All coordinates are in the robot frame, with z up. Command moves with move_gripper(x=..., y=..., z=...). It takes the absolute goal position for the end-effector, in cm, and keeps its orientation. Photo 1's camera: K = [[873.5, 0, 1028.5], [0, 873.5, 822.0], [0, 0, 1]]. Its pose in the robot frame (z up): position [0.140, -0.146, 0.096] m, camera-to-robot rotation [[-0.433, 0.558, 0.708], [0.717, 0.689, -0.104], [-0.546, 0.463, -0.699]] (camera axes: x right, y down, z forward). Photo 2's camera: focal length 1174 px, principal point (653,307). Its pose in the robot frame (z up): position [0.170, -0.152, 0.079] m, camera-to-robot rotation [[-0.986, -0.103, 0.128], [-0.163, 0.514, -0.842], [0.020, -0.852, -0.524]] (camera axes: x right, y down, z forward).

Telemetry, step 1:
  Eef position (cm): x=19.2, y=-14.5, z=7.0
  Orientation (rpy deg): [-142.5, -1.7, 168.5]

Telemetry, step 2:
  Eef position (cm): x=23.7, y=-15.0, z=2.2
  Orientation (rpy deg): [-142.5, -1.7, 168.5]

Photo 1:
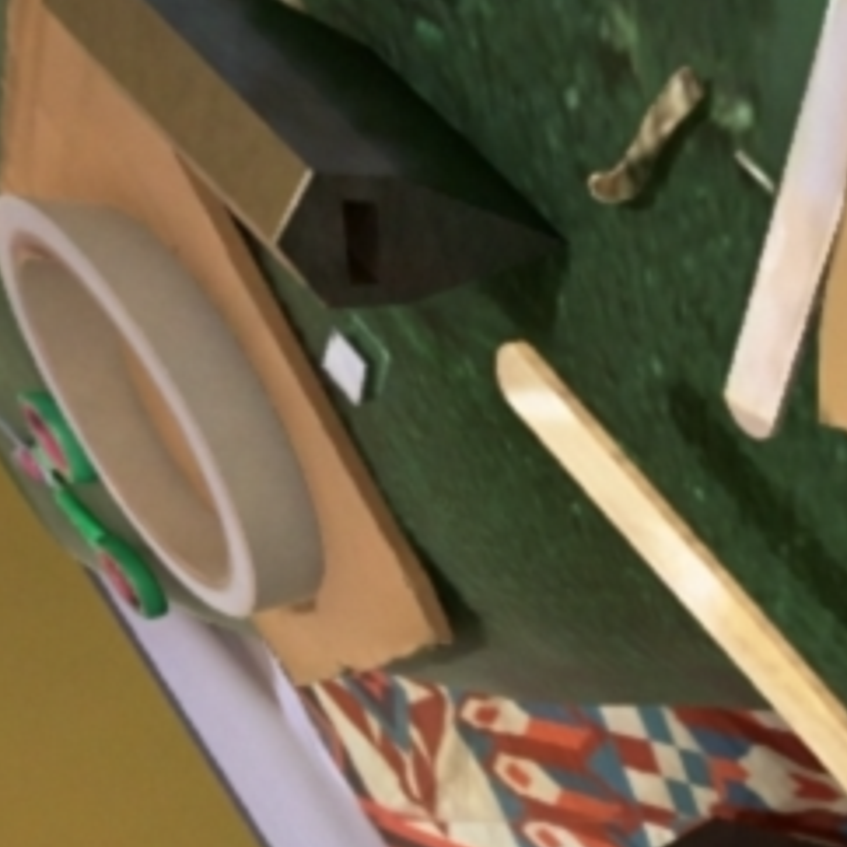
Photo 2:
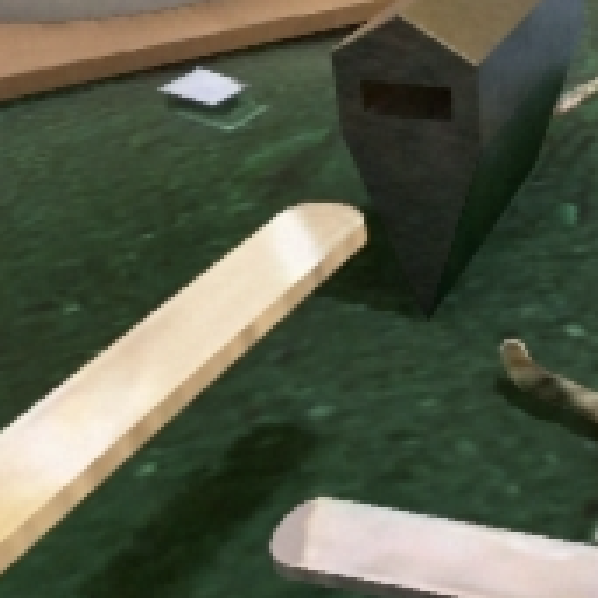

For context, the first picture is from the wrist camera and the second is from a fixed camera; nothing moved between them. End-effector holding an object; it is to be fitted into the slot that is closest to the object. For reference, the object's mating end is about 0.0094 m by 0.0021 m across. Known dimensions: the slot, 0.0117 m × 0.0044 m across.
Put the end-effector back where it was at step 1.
move_gripper(x=19.2, y=-14.5, z=7.0)

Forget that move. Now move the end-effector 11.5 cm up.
move_gripper(x=23.7, y=-15.0, z=13.7)
